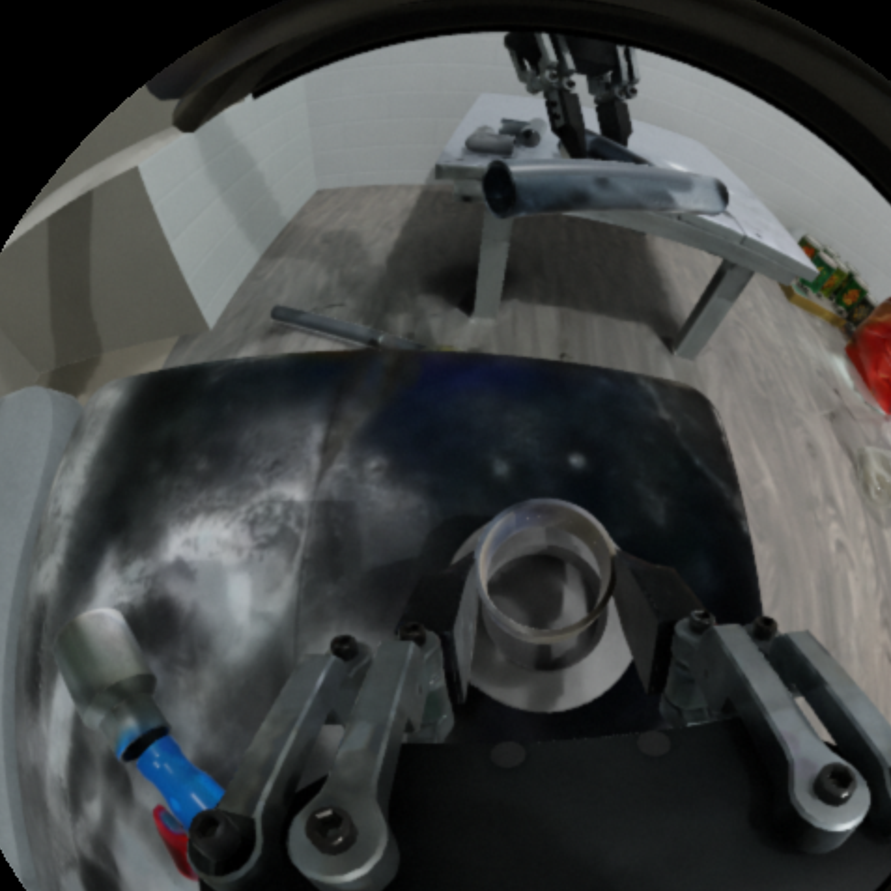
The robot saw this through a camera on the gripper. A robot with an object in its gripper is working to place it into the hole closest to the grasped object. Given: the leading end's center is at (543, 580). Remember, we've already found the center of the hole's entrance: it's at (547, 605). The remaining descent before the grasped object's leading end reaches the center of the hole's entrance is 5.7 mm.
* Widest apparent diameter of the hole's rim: 129 px
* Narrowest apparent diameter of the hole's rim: 123 px
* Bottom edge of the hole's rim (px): (547, 671)
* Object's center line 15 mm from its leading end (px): (545, 567)
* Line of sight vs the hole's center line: 16°
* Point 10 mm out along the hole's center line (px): (553, 600)
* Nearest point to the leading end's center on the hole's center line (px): (550, 602)
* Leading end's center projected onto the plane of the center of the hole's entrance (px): (540, 584)
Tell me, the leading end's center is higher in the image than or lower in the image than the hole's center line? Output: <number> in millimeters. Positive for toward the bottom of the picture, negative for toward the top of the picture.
-7.8
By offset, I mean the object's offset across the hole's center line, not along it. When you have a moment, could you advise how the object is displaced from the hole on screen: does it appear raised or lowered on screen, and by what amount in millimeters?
Raised, 7.8 mm
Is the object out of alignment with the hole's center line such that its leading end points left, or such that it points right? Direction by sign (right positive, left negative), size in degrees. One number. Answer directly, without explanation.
10
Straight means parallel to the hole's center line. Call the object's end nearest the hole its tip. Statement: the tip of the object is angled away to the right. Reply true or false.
true
